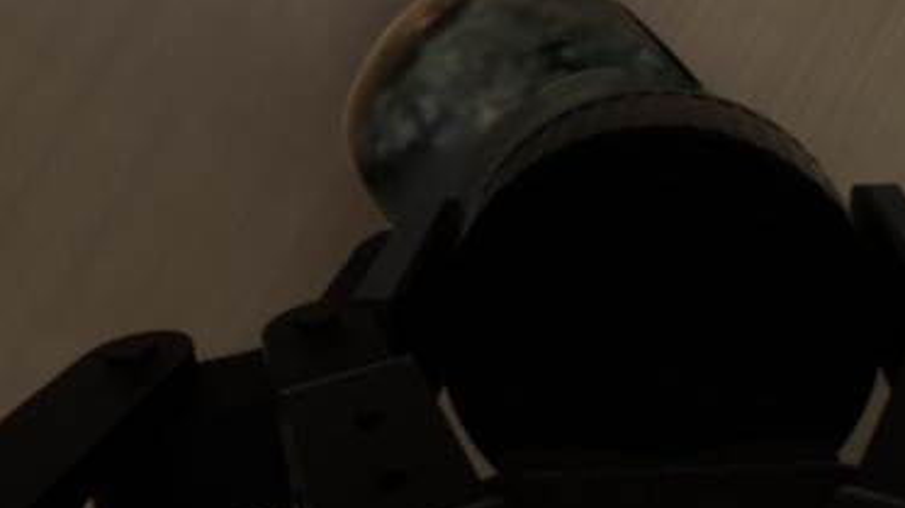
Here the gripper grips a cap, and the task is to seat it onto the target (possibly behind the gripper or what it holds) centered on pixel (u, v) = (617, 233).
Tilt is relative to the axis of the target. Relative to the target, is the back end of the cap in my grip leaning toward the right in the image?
No
